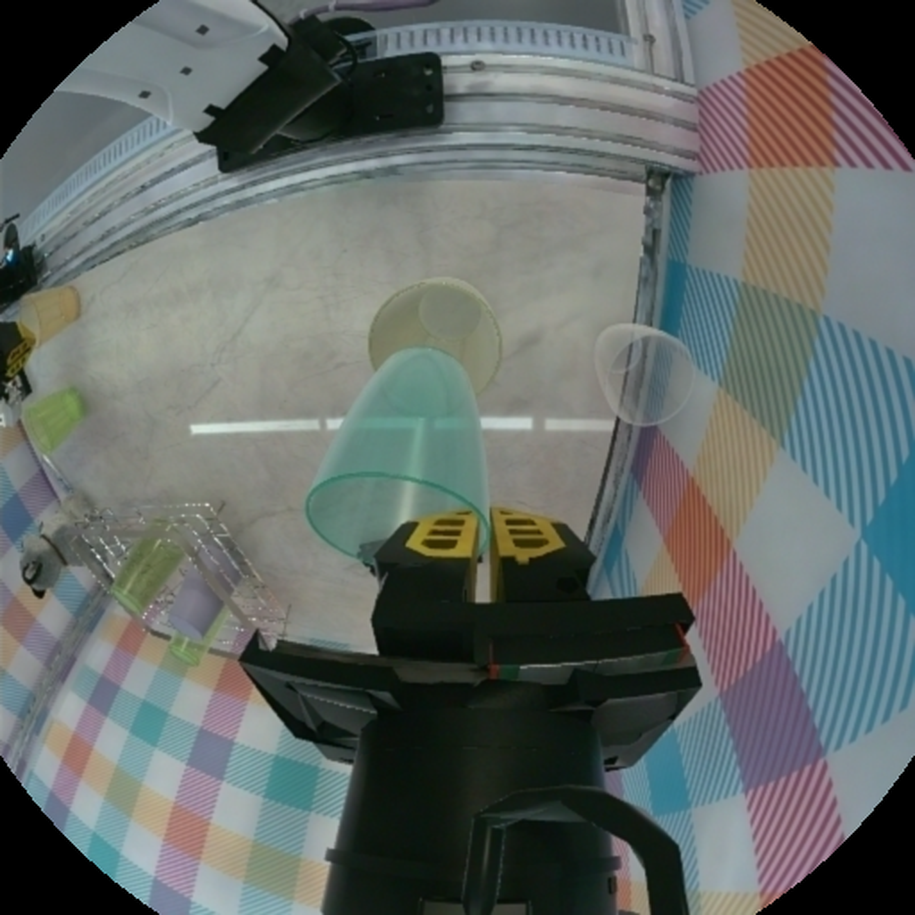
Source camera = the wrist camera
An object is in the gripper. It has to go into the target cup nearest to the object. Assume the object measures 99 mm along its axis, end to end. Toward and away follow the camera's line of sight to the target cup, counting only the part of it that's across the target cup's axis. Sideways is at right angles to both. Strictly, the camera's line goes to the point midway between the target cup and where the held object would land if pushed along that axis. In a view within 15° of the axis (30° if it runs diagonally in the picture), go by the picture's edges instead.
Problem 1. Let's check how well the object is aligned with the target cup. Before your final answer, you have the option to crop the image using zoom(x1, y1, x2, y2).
zoom(240, 150, 590, 500)
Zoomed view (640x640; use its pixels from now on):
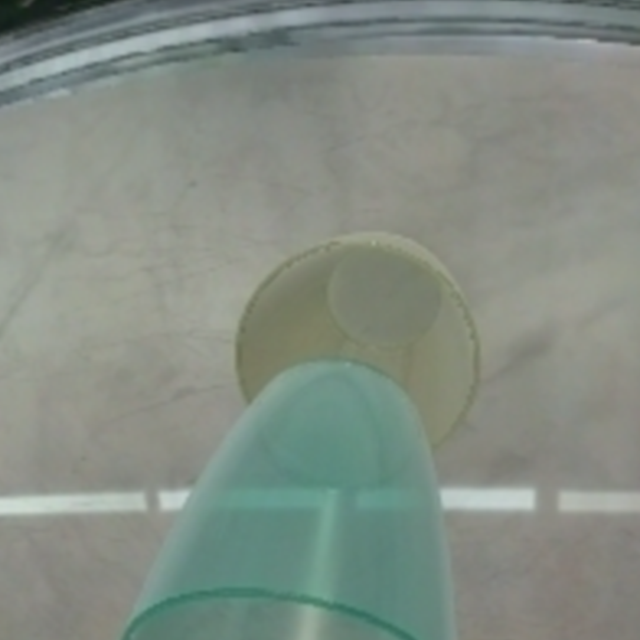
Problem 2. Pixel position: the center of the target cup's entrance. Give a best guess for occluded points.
(355, 364)
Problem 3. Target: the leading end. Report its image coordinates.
(338, 424)
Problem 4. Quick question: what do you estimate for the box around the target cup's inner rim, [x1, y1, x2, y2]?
[239, 248, 473, 471]
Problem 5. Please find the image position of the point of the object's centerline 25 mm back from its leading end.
(327, 477)
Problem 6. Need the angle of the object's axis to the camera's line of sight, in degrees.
39
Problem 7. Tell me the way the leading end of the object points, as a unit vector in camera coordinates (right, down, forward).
[0.06, -0.76, 0.65]
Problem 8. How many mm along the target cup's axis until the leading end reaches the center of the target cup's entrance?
Hard to tell from this far: roughly 0 to 21 mm. A closer look would help.
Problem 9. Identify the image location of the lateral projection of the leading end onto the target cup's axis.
(351, 372)
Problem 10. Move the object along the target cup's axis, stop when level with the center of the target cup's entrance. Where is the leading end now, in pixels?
(342, 414)
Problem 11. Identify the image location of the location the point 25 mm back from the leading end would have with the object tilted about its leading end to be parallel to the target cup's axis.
(326, 457)
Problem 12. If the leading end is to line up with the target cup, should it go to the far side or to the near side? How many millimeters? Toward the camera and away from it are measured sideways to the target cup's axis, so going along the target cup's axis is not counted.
18 mm to the near side
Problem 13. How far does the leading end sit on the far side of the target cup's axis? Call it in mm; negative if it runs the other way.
18
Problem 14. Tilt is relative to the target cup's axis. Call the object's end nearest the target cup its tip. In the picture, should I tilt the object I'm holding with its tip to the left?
No
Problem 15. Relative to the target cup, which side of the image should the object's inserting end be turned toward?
Right
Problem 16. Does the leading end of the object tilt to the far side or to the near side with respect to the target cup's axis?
Near side
